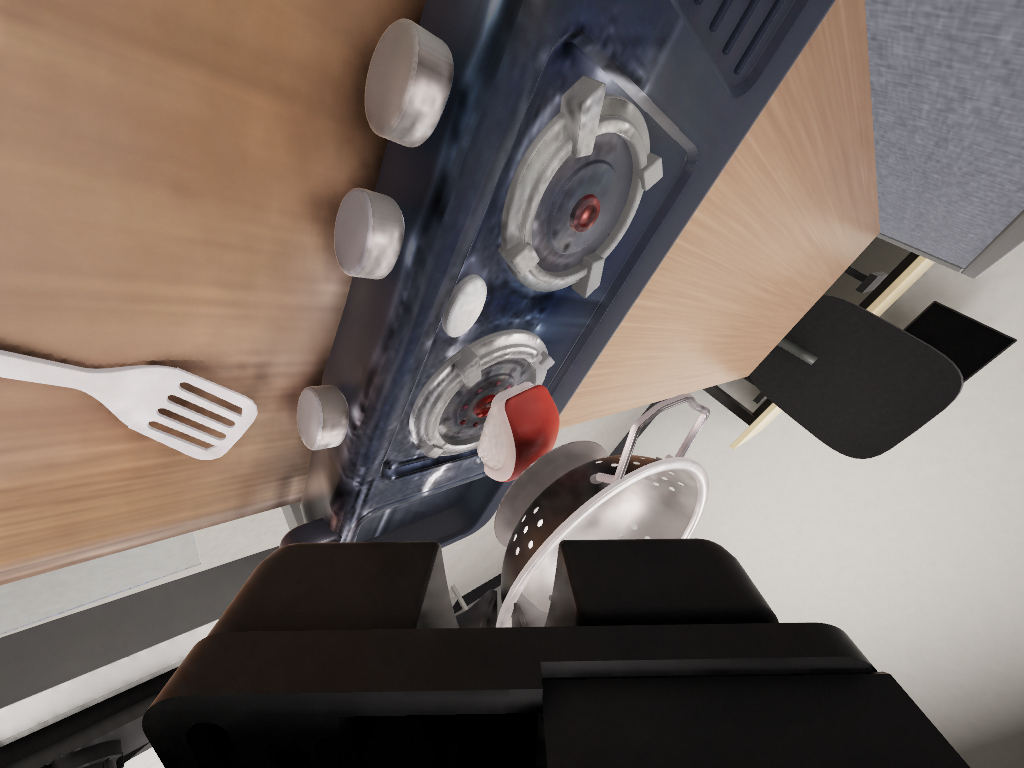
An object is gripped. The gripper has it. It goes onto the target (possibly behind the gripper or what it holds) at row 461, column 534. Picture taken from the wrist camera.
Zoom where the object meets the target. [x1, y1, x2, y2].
[470, 370, 660, 560]
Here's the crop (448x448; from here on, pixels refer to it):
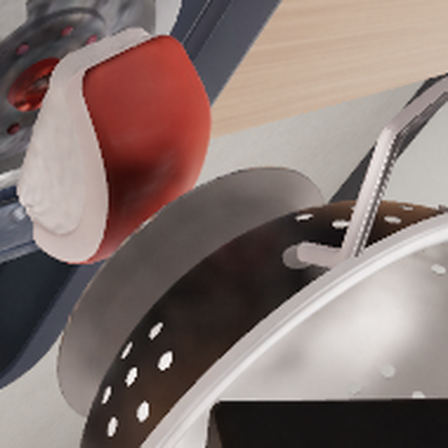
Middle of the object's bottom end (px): (198, 298)
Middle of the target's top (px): (151, 216)
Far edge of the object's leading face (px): (248, 355)
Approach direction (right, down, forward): [-0.59, -0.64, 0.50]
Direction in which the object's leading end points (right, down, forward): [-0.50, -0.48, 0.72]
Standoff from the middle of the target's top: 20 mm
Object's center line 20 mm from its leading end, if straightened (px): (272, 387)
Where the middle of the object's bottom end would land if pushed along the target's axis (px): (132, 218)
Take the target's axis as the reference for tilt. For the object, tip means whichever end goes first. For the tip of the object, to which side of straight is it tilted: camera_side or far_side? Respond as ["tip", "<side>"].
["tip", "far_side"]
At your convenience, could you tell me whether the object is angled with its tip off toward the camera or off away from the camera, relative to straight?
Away
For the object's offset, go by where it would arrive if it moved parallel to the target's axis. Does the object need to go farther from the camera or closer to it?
Farther from the camera, by 6 mm.
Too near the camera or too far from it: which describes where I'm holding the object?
Too near the camera.
